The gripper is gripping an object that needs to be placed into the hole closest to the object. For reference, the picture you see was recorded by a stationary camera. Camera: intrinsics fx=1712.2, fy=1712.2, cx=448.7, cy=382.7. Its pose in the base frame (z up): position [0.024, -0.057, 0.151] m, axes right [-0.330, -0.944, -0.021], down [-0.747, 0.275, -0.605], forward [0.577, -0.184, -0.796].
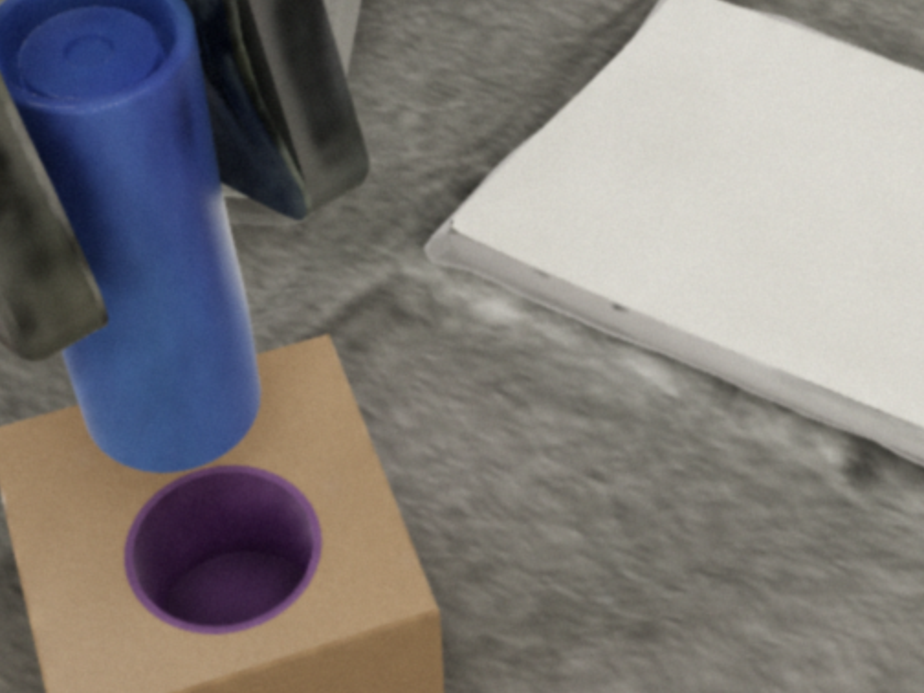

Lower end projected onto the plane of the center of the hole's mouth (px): (212, 558)
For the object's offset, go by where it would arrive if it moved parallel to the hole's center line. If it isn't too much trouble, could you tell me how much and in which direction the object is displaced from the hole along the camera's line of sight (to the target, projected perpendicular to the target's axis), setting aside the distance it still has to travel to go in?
1 mm toward the camera
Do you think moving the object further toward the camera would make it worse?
Yes
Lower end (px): (172, 400)
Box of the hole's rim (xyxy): [133, 472, 313, 626]
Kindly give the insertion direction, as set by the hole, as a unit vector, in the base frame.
[0.00, 0.00, -1.00]
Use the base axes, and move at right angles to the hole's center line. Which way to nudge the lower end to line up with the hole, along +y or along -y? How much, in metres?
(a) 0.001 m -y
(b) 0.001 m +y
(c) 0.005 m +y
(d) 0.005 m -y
a
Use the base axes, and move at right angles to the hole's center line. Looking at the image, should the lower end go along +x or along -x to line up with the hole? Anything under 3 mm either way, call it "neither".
neither
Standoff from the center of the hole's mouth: 0.028 m
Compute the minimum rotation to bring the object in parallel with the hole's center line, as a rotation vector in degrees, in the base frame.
[0, 0, 0]
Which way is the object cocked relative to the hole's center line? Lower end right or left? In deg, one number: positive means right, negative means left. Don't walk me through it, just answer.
0
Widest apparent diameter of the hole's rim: 182 px
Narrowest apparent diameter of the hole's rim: 151 px
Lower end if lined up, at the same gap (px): (185, 387)
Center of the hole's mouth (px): (223, 546)
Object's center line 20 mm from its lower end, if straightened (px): (137, 259)
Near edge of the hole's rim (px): (241, 622)
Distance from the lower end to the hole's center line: 0.002 m
